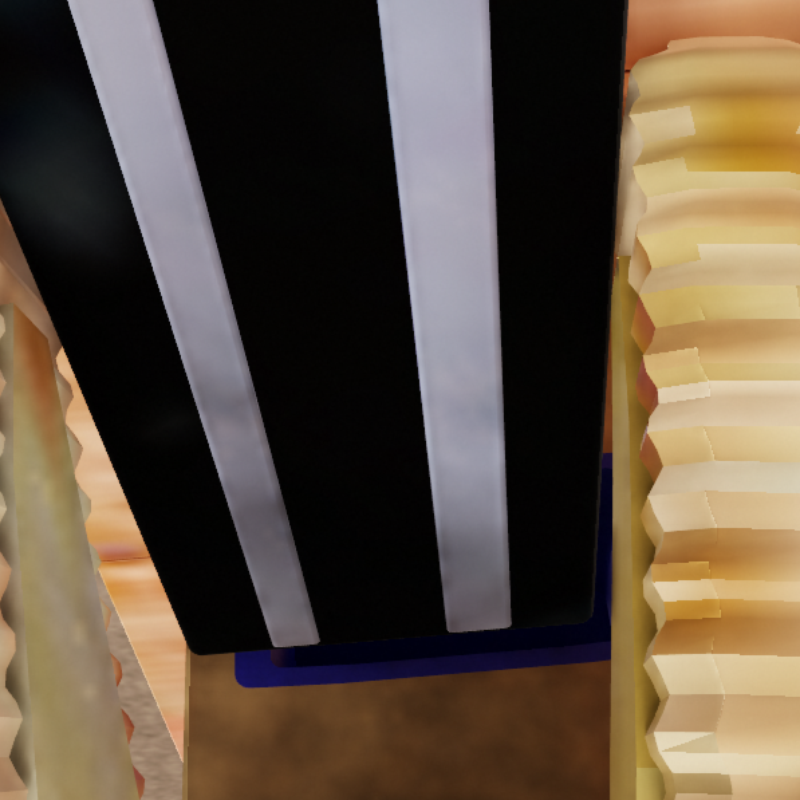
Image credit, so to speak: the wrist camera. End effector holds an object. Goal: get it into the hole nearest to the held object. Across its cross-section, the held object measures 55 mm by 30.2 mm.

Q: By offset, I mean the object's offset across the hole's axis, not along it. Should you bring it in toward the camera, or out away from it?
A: Out away from it

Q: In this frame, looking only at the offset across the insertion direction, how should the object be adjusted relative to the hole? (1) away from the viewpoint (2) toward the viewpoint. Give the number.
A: 1

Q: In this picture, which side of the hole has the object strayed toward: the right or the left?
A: It has strayed toward the left.
